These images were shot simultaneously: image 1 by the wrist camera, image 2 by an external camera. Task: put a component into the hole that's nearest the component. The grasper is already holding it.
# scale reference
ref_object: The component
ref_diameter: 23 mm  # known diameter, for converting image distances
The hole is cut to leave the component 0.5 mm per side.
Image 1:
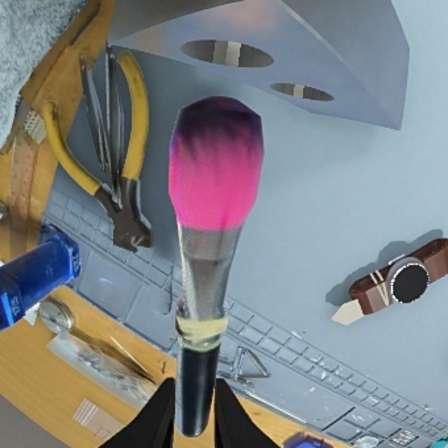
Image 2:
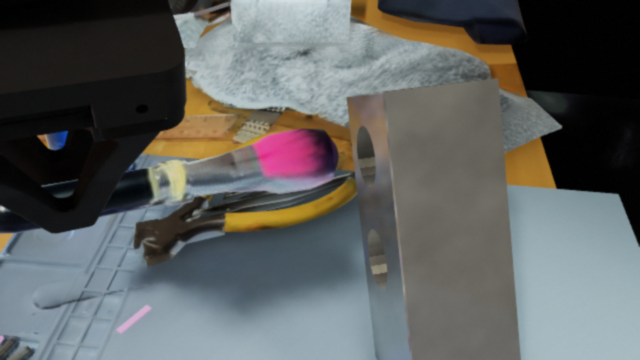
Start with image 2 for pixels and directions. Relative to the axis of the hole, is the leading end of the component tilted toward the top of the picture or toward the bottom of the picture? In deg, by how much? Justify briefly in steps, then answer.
Leading end at (335,153)
50 mm back along its center line: (204,177)
If it were straight, that would be at (203,171)
The difference has a component of 5.7 px toward the bottom of the picture
At about 2.76 px/mm, that's 5.7 / 2.76 = 2.1 mm
Its rear end leans asin(2.1 / 50) = 2° that way, so its leading end points toward the top of the picture
Answer: Up, 2 degrees
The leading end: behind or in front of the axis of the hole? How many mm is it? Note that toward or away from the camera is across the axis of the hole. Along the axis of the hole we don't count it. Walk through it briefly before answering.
Image 2: leading end at (335,153), hole at (365,156)
Image 1: leading end at (221,98), hole at (227,55)
Let g be the gap along the axis, d the offset away from image 2's camera, and s the offset downward in image 2
s ≈ -3.0 mm
In image 2 it looks 11.2 mm out along the axis: 0.96 g + 0.27 d = 11.2
In image 1 it looks 0.1 mm across the axis (right is positive): -0.65 d + 0.76 s = 0.1
Solving: g = 12.7 mm, d = -3.7 mm
Answer: In front, 3.7 mm
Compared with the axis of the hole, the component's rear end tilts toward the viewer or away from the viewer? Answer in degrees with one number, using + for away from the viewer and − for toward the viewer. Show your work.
If it were straight, the component would be seen about 77° from end-on
It's seen about 74° from end-on
Its rear end leans 77 - 74 = 3° toward the viewer, so its leading end points away from the viewer
Answer: -3
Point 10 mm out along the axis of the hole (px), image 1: (222,90)
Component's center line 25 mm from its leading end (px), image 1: (212,197)
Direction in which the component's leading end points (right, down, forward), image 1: [0.07, -0.92, -0.37]
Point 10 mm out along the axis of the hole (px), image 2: (341,160)
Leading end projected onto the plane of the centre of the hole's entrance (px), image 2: (367,148)
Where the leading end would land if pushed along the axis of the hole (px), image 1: (228,50)
